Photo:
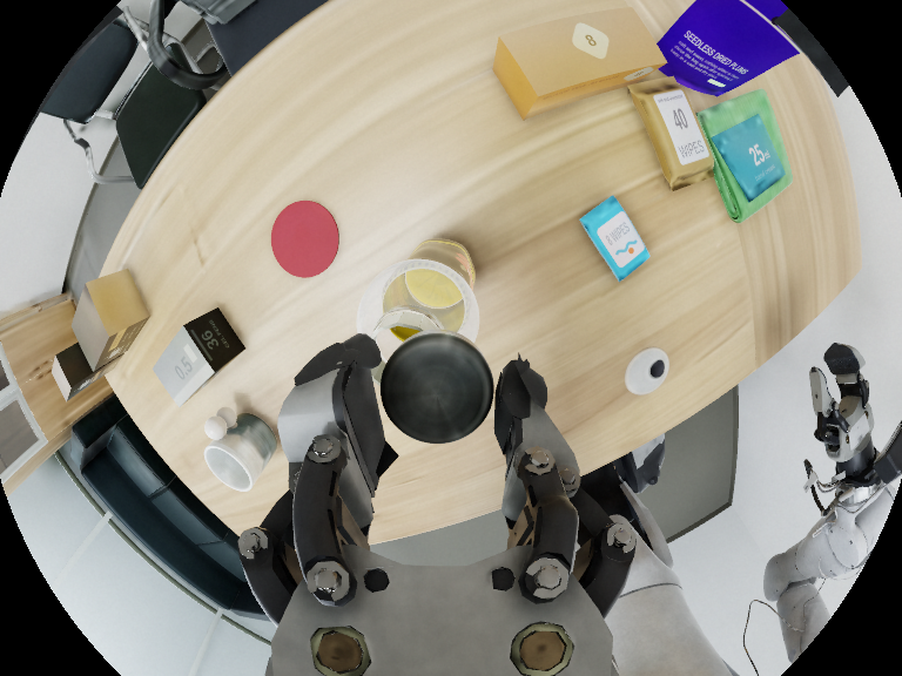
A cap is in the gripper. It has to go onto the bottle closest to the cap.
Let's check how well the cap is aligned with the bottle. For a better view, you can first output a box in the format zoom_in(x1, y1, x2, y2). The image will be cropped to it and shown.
zoom_in(330, 240, 590, 500)
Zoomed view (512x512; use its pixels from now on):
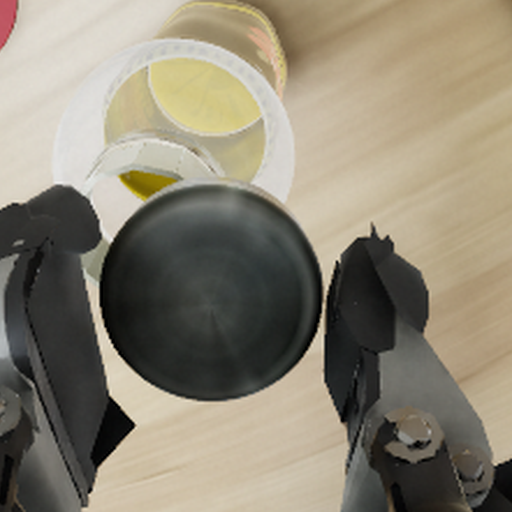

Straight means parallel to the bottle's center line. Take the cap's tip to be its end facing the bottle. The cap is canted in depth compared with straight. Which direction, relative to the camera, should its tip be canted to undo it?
Toward the camera

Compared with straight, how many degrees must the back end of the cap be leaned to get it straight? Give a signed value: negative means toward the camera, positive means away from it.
+15°

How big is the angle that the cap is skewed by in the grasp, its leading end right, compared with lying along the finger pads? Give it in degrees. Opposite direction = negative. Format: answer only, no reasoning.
+1

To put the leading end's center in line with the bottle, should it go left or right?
Left

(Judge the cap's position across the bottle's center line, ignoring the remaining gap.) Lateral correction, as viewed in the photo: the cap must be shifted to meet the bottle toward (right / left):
Left

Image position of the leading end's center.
(213,276)

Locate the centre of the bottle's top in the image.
(142,239)

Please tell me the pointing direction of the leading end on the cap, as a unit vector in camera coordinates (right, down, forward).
[-0.01, -0.12, 0.99]

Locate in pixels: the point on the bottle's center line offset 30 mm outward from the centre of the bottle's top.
(112,311)

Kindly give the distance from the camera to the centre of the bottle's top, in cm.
14.2 cm

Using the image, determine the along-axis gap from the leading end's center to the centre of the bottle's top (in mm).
11.2

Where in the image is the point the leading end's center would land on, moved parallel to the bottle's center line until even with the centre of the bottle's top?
(217,251)
